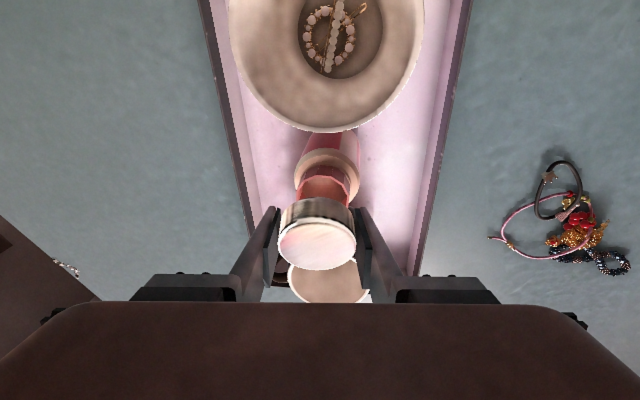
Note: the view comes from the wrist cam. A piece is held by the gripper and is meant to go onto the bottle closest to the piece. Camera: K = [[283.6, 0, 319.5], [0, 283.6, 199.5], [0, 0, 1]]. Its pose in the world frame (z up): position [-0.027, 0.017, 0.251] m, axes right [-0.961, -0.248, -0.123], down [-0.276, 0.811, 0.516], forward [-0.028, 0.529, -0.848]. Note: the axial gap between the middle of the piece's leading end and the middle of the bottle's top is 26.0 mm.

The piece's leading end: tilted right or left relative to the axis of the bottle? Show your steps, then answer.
Leading end at [317, 222]
10 mm back along its center line: [317, 235]
If it were straight, that would be at [315, 233]
The difference has a component of 2.8 px right
At about 1.85 px/mm, that's 2.8 / 1.85 = 1.5 mm
Its back end leans asin(1.5 / 10) = 9° that way, so its leading end points left
Answer: left
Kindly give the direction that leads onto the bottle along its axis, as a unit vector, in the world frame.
[0.00, 0.00, -1.00]
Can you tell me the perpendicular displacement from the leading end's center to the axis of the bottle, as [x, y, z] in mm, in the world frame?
[0.2, 0.5, 0.0]
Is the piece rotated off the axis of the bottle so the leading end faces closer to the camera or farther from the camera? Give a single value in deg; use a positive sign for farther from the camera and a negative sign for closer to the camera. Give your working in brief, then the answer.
Leading end at [317, 222]
10 mm back along its center line: [317, 235]
If it were straight, that would be at [315, 233]
The difference has a component of 2.7 px farther from the camera
At about 1.45 px/mm, that's 2.7 / 1.45 = 1.9 mm
Its back end leans asin(1.9 / 10) = 11° that way, so its leading end points closer to the camera
Answer: -11
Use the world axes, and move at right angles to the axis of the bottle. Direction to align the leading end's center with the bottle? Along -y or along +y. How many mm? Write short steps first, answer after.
Move right ≈ -0.3 mm, along [-1.00, -0.07, 0.00]
Move farther from the camera ≈ 0.5 mm, along [-0.07, 1.00, 0.00]
y: -0.3 × -0.07 + 0.5 × 1.0 = 0.5 mm
Answer: +y, 0.5 mm
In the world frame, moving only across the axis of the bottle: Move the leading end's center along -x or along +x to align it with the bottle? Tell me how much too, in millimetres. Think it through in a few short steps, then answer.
Move right ≈ -0.3 mm, along [-1.00, -0.07, 0.00]
Move farther from the camera ≈ 0.5 mm, along [-0.07, 1.00, 0.00]
x: -0.3 × -1.0 + 0.5 × -0.07 = 0.3 mm
Answer: +x, 0.3 mm
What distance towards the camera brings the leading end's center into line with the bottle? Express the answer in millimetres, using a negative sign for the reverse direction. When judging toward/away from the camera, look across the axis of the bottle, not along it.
-0.5
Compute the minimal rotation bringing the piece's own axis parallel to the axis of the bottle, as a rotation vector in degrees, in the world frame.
[10, 9, 0]
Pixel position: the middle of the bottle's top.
[322, 199]
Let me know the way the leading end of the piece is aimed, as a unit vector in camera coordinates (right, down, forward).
[0.01, -0.69, 0.73]
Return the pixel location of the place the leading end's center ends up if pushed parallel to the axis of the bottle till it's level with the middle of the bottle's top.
[322, 198]
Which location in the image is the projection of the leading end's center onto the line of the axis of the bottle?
[316, 222]
